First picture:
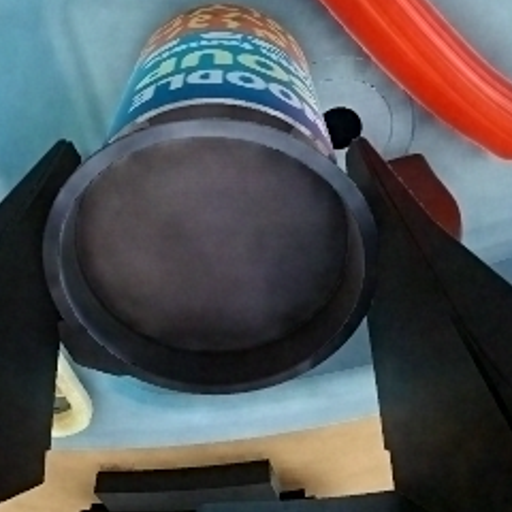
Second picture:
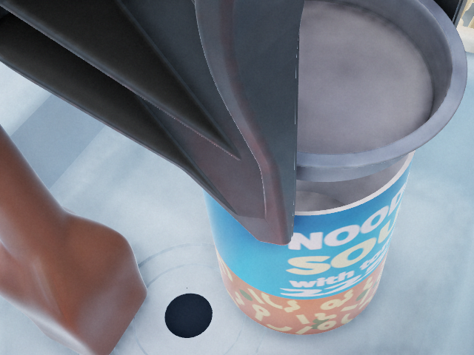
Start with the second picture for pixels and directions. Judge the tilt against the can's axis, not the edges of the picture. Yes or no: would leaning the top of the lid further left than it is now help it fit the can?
yes
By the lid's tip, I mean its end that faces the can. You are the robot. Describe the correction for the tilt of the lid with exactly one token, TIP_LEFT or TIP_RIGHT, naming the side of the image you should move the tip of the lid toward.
TIP_RIGHT
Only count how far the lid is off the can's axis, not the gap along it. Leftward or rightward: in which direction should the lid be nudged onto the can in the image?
Leftward
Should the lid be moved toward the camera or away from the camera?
away from the camera
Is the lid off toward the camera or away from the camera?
toward the camera
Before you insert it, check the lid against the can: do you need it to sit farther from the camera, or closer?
Farther
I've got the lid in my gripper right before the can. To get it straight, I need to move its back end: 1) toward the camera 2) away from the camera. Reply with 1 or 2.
2
